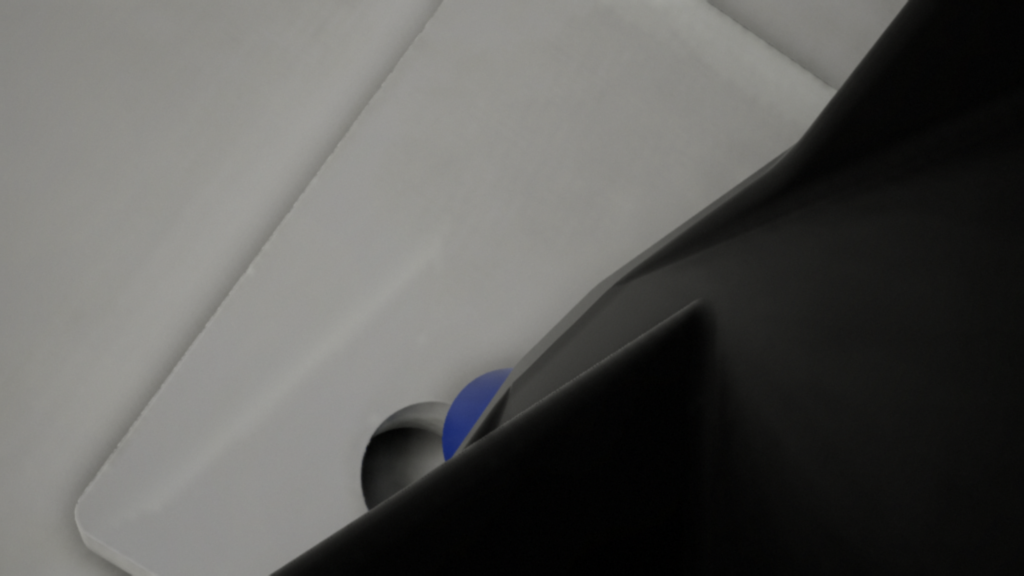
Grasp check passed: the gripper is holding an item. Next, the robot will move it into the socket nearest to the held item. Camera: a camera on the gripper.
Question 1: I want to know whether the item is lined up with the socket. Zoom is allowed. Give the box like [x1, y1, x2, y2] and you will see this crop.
[320, 196, 700, 576]
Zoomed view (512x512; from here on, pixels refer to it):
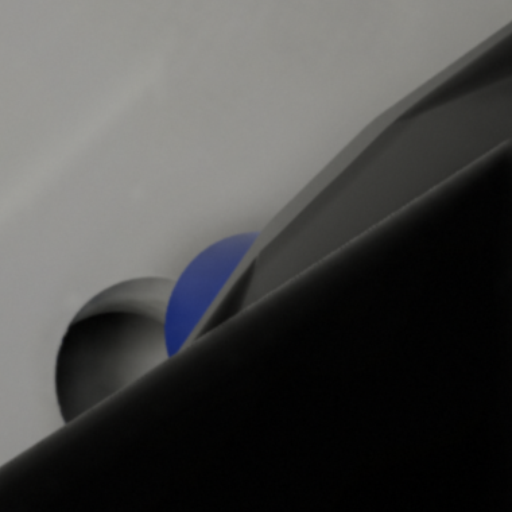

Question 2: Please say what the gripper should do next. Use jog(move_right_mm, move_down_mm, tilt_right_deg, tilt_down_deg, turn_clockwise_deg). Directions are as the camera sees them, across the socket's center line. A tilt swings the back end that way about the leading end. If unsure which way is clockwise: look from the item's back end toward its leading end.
jog(-7.0, 3.7, 0, -14, 0)

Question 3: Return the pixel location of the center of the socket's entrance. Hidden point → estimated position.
[158, 377]

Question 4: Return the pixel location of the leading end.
[256, 328]

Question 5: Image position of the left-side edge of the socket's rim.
[56, 371]

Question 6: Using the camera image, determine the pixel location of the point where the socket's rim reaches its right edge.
[257, 383]

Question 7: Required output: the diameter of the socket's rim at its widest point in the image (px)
207 px

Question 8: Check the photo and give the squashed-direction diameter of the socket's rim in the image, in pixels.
196 px

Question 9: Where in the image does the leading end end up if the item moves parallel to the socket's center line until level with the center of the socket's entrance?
[239, 339]
